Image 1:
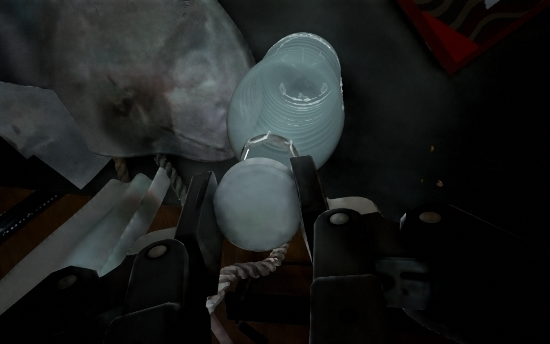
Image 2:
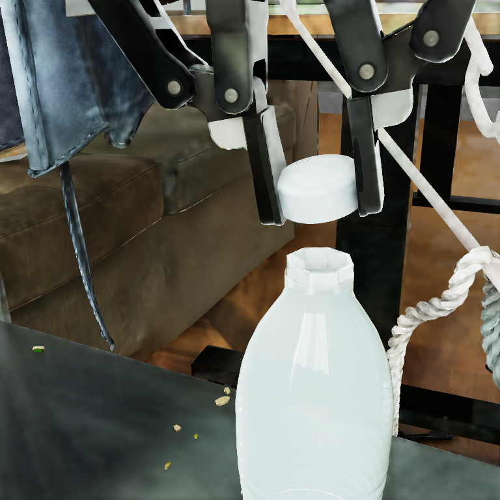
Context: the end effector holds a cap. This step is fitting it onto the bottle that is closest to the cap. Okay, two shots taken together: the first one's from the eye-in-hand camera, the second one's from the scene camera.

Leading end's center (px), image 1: [259, 198]
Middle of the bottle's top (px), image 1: [268, 167]
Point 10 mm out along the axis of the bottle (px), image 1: [264, 179]
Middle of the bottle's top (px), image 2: [319, 259]
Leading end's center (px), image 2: [322, 202]
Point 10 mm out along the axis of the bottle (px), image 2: [320, 233]
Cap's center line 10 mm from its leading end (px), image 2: [317, 176]
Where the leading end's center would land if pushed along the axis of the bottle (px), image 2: [320, 257]
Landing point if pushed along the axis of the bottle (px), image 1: [268, 171]
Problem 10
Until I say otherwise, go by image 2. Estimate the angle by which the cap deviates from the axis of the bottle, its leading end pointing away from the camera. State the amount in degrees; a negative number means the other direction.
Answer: +10
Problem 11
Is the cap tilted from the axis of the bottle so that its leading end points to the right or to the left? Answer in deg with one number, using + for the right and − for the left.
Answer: +11
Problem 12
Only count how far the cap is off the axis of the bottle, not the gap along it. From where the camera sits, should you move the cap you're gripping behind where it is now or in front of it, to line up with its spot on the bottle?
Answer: In front
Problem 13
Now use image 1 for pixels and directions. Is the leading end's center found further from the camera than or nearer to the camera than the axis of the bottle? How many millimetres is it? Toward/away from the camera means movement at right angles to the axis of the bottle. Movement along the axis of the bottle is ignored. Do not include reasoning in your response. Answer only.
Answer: Further, 1.5 mm
